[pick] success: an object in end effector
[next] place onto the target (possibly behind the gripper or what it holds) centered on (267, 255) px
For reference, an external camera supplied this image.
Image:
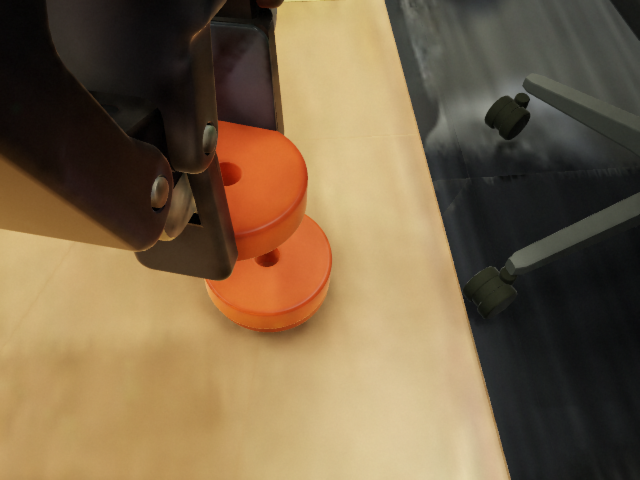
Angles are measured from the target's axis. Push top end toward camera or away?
toward
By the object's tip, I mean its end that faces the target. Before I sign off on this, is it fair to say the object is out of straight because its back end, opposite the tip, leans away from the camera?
Yes
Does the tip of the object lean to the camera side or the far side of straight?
It leans to the camera side, by 5°.
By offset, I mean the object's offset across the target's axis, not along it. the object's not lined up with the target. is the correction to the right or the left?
to the right
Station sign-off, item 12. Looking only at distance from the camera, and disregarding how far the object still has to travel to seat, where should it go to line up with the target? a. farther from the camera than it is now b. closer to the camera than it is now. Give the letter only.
a
